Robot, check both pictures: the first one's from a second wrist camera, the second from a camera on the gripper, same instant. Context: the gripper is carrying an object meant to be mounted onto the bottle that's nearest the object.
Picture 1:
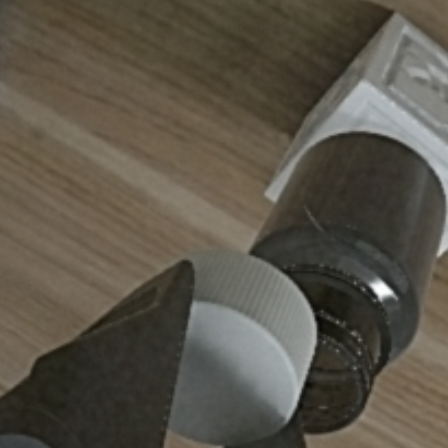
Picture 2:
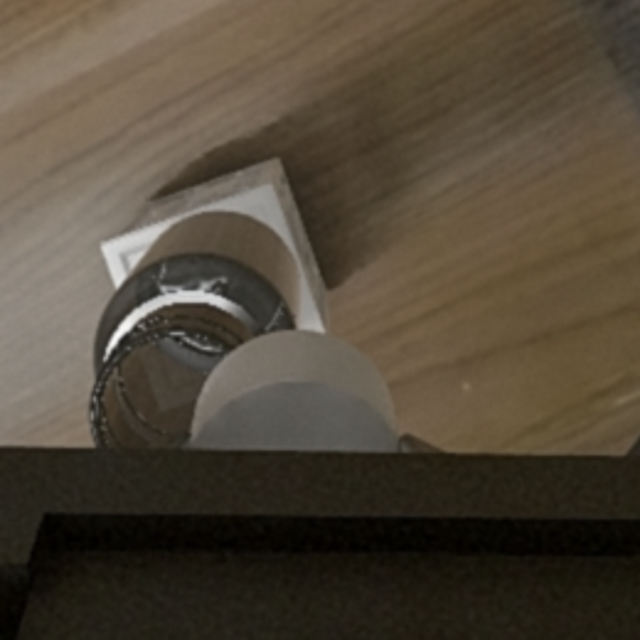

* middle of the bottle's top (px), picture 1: x=294, y=385
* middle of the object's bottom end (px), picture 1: x=229, y=323
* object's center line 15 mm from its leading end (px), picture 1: x=209, y=368
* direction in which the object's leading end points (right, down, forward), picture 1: [0.30, -0.53, 0.79]
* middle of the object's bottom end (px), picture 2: x=294, y=424
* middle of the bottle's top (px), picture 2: x=175, y=414
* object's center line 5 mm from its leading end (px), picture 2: x=294, y=439
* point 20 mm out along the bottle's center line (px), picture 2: x=156, y=469
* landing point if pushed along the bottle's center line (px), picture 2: x=295, y=414
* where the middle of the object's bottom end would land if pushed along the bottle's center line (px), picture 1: x=236, y=311
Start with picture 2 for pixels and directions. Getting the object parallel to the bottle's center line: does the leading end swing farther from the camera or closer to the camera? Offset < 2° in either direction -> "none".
farther
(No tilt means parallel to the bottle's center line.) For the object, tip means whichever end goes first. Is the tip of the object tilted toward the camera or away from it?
toward
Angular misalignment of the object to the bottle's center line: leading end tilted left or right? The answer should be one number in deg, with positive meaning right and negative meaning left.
-2
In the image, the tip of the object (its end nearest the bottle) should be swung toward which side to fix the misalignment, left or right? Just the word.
right
